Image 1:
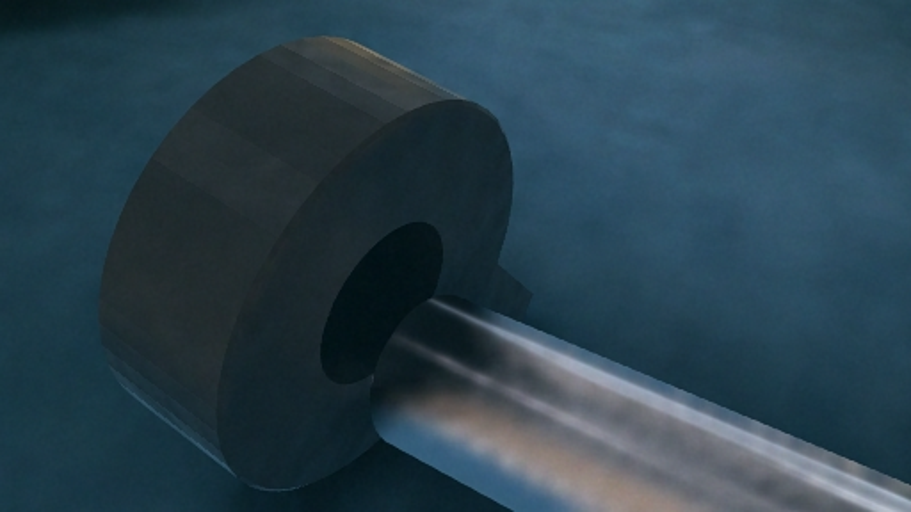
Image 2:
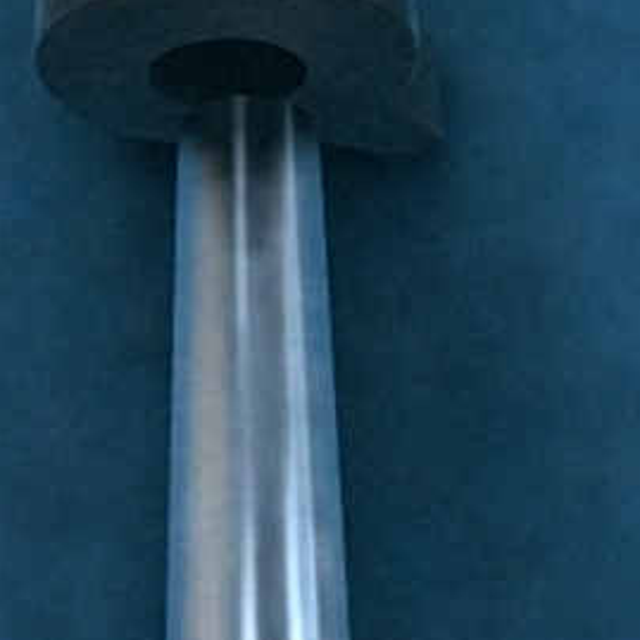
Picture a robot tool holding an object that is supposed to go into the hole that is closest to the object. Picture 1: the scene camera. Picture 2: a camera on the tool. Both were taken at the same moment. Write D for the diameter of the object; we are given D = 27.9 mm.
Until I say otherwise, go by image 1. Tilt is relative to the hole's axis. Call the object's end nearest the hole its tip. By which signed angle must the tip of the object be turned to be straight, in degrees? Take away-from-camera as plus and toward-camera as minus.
-11°

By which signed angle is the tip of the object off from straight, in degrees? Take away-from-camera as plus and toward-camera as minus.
+11°

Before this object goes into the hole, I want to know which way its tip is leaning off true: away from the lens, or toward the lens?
Away from the lens

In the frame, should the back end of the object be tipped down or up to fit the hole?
down

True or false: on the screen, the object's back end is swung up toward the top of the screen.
True

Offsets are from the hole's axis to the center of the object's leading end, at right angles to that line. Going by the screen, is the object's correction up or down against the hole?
The correction is up on the screen.

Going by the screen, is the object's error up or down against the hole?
The error is down on the screen.

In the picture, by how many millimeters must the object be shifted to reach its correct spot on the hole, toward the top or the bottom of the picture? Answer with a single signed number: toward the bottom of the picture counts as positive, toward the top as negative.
-5.6 mm

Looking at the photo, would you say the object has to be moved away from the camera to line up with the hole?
No
